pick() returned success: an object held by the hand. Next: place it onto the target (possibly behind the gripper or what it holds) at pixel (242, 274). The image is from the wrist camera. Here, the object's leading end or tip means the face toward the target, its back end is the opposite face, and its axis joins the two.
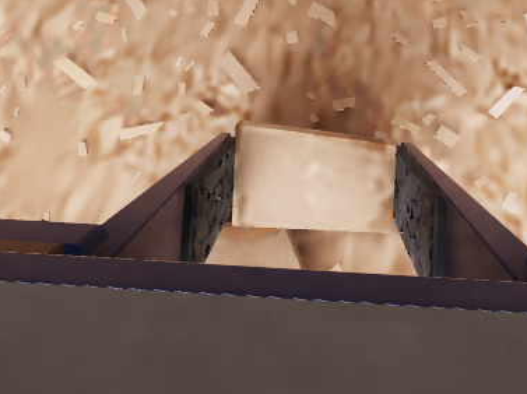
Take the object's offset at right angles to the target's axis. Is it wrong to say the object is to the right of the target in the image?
No
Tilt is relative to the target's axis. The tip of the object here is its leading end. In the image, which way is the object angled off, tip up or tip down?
Tip up
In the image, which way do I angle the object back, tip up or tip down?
Tip down
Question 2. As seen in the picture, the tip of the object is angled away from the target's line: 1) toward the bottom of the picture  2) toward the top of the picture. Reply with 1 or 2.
2
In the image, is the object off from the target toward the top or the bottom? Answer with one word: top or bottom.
top
